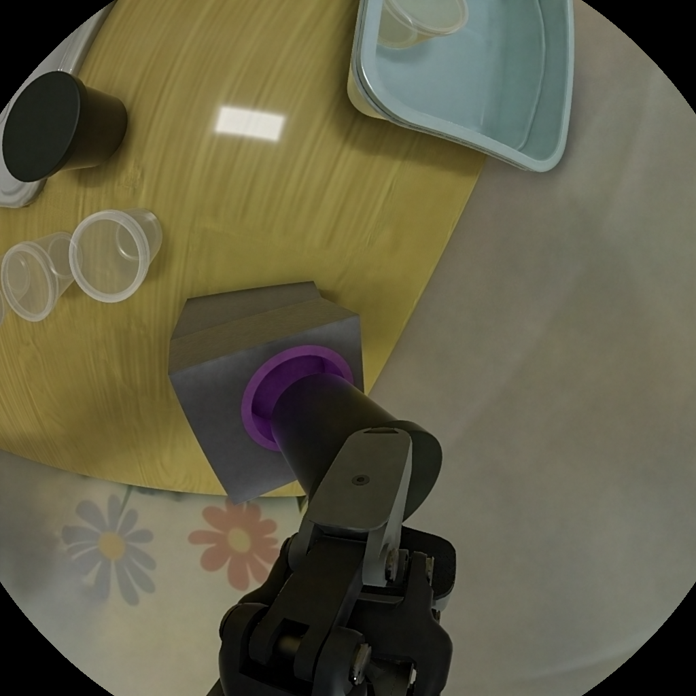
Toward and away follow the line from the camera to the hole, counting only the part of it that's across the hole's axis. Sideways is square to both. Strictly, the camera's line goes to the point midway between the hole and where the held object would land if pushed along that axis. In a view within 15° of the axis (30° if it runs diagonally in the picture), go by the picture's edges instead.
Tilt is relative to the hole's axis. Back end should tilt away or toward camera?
away
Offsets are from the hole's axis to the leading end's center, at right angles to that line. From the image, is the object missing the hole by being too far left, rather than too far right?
No
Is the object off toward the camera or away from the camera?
away from the camera
